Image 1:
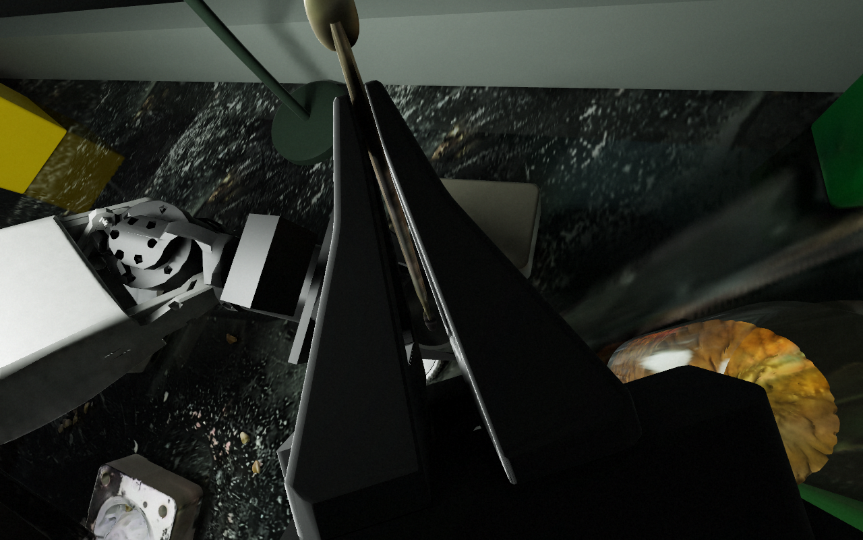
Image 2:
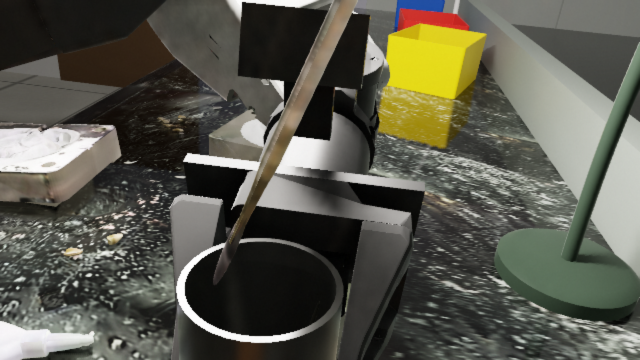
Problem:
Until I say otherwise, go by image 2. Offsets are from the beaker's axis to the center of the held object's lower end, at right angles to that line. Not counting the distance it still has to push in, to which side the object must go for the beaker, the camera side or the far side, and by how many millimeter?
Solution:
To the far side, 0.9 mm.
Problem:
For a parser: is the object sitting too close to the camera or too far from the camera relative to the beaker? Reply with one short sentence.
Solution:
It is too close to the camera.
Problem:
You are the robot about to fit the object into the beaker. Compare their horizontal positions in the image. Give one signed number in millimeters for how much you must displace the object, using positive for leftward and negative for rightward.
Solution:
-13.3 mm
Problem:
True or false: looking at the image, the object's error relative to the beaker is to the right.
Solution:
False
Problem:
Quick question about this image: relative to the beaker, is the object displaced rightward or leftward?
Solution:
It's displaced leftward.
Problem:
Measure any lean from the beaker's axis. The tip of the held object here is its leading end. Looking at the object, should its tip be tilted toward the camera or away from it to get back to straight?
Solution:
toward
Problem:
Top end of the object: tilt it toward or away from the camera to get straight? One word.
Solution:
away
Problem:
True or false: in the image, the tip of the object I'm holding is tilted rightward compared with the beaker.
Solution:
False
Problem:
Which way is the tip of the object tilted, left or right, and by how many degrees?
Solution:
Left, 18 degrees
